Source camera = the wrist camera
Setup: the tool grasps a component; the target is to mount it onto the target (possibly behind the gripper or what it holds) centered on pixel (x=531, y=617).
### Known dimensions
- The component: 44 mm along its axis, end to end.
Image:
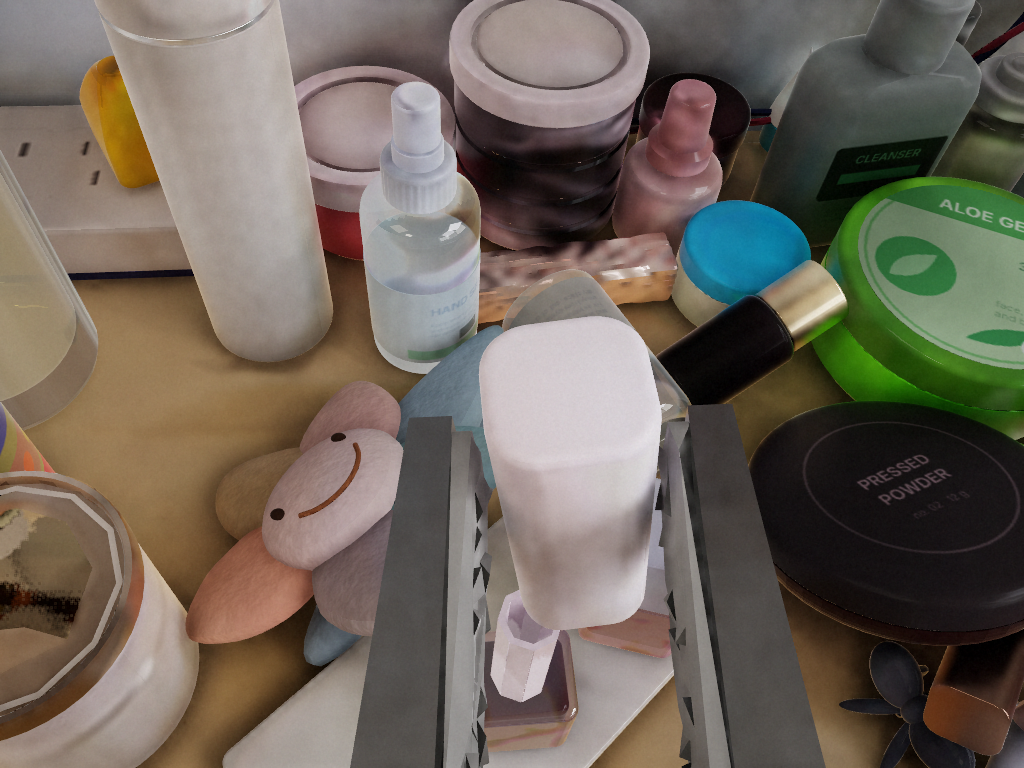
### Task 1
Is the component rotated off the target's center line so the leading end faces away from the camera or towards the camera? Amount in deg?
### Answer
Away, 2.6°
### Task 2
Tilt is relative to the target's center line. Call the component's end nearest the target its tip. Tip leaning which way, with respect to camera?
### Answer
Away from the camera.
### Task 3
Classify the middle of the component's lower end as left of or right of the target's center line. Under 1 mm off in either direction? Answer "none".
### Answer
Right
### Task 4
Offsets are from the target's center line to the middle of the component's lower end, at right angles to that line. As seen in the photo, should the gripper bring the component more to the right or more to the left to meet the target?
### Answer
It should bring it more to the left.
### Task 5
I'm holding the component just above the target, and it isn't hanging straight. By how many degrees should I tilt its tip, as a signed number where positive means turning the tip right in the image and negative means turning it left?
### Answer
-7.9°
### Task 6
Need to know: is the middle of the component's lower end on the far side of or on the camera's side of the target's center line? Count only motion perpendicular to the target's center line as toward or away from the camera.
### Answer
Camera's side
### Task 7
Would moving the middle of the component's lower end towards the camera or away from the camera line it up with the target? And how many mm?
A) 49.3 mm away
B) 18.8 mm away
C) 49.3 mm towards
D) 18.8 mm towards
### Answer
B
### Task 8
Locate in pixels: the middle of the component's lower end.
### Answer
(579, 568)
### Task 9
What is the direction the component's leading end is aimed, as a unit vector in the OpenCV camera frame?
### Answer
[0.09, 0.56, 0.82]
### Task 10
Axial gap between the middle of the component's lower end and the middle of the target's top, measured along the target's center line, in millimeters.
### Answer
73.1 mm
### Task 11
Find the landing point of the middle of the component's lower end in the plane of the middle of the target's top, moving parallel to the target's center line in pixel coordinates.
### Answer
(536, 712)
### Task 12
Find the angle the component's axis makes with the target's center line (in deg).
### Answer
8.3°
